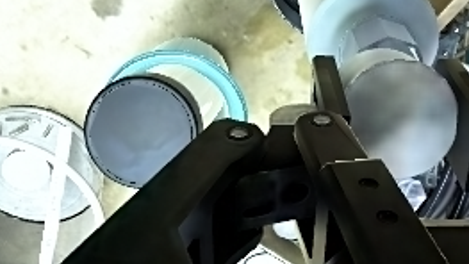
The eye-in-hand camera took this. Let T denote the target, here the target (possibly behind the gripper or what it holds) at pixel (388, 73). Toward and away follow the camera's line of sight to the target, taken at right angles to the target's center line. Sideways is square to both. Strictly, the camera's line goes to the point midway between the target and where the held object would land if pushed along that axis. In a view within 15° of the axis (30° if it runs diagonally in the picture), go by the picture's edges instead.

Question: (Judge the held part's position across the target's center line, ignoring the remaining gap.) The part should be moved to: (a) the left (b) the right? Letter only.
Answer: b
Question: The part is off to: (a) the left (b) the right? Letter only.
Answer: a
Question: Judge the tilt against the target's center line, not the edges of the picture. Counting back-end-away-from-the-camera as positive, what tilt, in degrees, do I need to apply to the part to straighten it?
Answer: 14 degrees
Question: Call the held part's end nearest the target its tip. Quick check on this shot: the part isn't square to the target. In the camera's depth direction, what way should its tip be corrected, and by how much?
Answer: Toward the camera, 14°
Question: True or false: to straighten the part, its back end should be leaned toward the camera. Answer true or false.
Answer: false
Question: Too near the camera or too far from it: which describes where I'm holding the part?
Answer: Too near the camera.
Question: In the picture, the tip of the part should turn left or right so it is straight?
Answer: right
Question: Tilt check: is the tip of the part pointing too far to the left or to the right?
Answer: left
